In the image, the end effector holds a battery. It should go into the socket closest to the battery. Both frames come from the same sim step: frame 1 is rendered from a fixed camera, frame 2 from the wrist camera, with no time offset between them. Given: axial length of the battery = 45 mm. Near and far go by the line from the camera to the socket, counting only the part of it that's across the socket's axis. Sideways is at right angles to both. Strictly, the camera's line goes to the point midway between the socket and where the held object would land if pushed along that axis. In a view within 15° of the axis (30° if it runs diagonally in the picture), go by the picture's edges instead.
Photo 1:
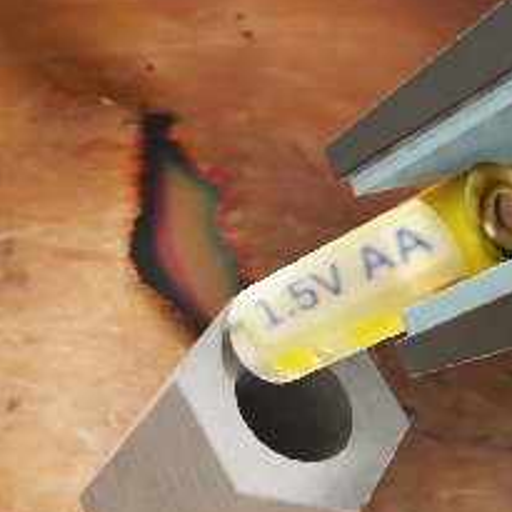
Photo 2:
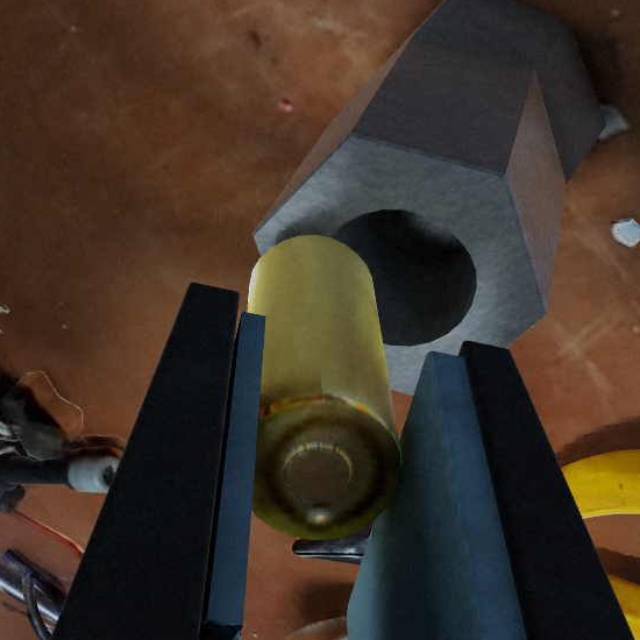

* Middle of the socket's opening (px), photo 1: [296, 401]
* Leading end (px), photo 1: [267, 335]
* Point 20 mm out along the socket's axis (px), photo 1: [364, 334]
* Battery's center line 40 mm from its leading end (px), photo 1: [480, 229]
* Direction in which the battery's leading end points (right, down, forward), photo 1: [-0.49, 0.28, 0.82]
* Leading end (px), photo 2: [311, 285]
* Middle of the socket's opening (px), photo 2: [397, 275]
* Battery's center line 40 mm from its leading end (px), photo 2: [316, 443]
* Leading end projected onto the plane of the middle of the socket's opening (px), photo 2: [320, 269]
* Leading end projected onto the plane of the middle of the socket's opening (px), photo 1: [254, 350]

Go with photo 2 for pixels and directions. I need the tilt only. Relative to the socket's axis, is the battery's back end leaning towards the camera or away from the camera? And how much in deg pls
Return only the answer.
Towards, 11°

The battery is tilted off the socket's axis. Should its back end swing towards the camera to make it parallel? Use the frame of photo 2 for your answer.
No

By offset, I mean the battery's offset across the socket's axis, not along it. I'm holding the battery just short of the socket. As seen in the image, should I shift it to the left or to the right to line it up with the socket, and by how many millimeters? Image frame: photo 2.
To the right, 8.6 mm

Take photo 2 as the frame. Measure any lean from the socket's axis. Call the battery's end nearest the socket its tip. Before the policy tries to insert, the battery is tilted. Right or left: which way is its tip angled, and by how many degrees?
Left, 11 degrees

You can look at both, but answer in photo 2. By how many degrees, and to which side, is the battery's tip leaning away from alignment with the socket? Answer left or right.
11 degrees, left
